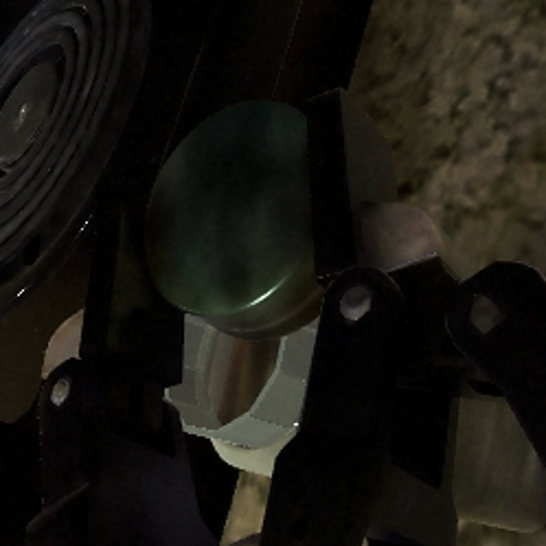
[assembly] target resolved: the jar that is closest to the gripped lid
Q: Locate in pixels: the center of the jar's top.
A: (221, 341)
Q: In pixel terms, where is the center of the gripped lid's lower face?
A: (272, 230)
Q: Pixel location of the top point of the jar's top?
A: (257, 255)
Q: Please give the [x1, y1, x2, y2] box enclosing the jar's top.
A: [162, 254, 288, 437]
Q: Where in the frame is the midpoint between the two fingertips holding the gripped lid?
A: (241, 160)
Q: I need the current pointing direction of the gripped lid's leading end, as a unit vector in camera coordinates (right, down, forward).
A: [0.54, 0.43, 0.72]
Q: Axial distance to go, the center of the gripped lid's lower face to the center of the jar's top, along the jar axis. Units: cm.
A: 0.64 cm
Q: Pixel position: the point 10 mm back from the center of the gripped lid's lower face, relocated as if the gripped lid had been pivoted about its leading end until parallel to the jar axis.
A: (237, 212)
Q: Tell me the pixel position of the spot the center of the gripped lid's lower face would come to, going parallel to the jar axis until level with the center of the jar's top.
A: (293, 240)
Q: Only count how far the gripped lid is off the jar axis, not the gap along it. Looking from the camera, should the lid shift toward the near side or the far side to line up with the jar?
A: Far side
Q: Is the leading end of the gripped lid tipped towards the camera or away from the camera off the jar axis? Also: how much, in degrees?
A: 11 deg away
